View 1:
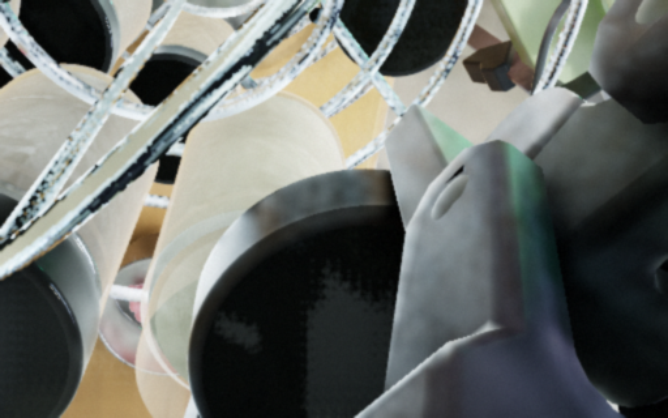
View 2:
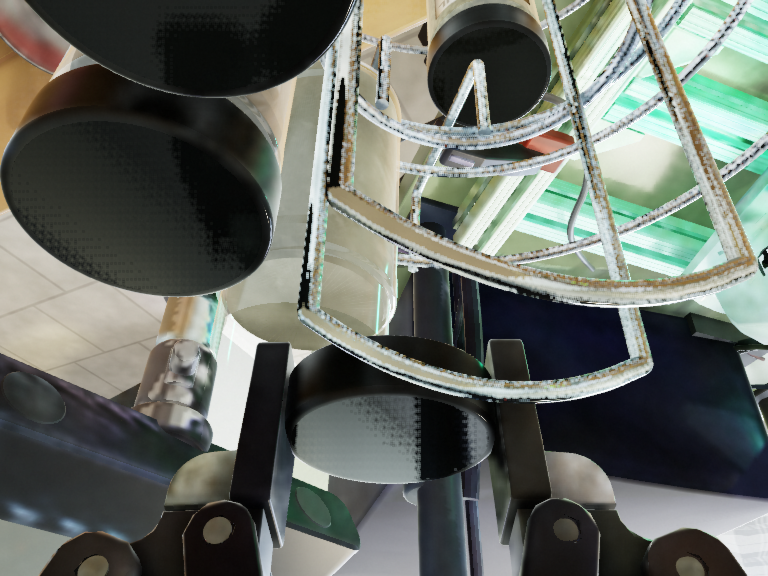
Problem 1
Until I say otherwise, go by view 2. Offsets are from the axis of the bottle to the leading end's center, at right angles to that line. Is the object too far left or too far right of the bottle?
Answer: right
